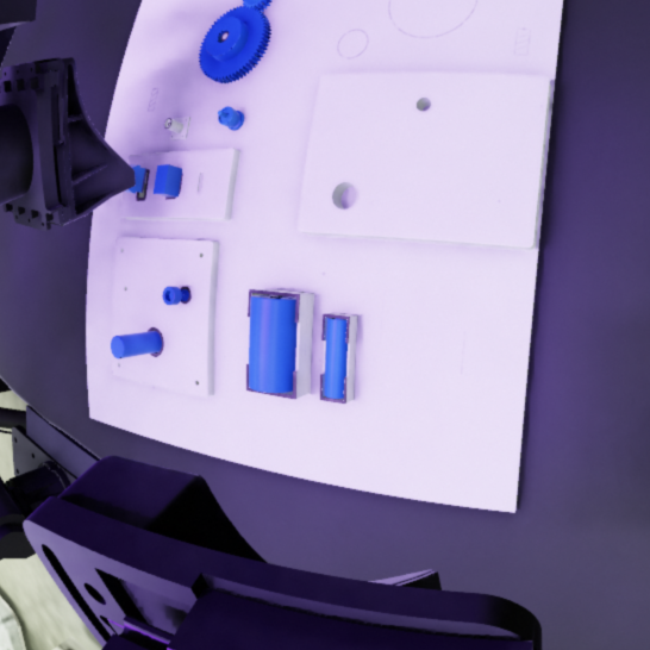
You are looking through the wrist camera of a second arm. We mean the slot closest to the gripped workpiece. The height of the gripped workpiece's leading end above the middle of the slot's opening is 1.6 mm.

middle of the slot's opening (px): (142, 185)
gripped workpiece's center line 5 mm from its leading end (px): (138, 179)
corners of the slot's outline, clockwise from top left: (141, 172), (147, 172), (143, 197), (137, 197)
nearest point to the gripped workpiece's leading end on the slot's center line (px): (141, 184)

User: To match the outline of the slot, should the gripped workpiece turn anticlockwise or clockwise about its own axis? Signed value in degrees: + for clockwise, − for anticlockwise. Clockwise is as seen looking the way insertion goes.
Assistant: -7

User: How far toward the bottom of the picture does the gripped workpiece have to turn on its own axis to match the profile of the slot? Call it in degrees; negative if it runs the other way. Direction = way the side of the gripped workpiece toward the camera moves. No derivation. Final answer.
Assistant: -7

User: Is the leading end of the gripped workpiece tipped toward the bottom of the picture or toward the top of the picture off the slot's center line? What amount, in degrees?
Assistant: 4° up
